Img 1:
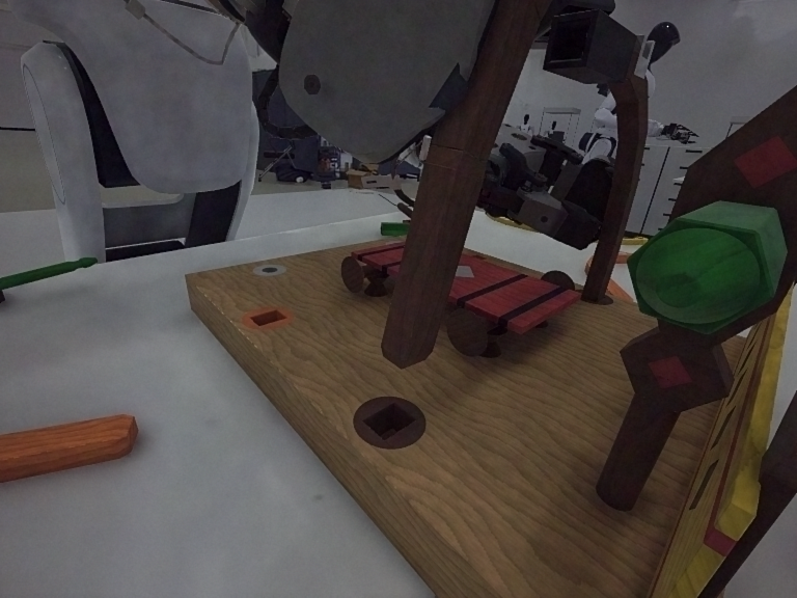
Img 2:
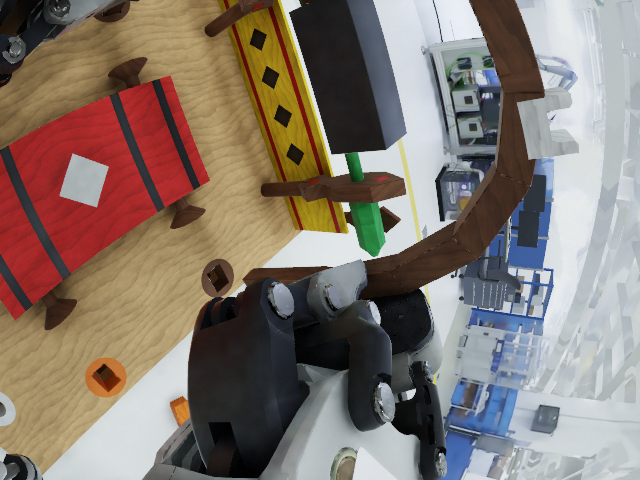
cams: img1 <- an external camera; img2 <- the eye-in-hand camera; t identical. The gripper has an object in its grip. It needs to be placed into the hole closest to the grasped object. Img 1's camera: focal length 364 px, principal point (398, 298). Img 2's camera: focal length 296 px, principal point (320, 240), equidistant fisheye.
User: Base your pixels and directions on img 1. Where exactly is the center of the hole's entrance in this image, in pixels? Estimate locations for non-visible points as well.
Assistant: (389, 420)

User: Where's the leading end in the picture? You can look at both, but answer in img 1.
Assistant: (404, 358)

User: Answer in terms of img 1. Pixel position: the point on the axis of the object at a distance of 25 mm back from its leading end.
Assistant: (422, 290)

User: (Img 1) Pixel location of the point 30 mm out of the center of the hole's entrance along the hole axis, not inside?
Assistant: (394, 354)

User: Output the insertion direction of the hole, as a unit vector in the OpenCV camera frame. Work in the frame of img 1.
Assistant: [-0.07, 0.91, 0.42]

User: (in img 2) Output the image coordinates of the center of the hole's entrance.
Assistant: (218, 278)

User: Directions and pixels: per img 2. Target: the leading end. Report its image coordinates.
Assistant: (251, 282)

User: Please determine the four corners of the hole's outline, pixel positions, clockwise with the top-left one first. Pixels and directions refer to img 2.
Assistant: (207, 274), (219, 264), (228, 282), (217, 292)

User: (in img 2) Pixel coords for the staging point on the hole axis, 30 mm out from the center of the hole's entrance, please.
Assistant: (244, 286)

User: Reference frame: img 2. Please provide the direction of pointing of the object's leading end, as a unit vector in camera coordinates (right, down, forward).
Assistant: [-0.77, 0.09, 0.63]

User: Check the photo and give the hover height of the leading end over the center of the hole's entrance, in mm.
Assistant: 31.3 mm

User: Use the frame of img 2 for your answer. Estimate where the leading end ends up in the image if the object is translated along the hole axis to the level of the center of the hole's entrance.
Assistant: (223, 274)

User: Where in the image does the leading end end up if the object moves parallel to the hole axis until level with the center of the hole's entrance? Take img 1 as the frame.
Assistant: (398, 428)

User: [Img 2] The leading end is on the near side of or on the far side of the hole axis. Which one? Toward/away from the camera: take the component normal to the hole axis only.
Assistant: Far side

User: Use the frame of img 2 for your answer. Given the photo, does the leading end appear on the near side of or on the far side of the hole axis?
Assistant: Far side

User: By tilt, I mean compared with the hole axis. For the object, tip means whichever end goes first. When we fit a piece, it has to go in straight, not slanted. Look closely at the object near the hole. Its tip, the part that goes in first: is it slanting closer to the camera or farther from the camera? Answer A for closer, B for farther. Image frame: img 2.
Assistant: B

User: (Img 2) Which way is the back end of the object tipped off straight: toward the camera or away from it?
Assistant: The back end is tipped toward the camera.

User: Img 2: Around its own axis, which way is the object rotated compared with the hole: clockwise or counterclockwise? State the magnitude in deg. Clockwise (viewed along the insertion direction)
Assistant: Counterclockwise, 4°
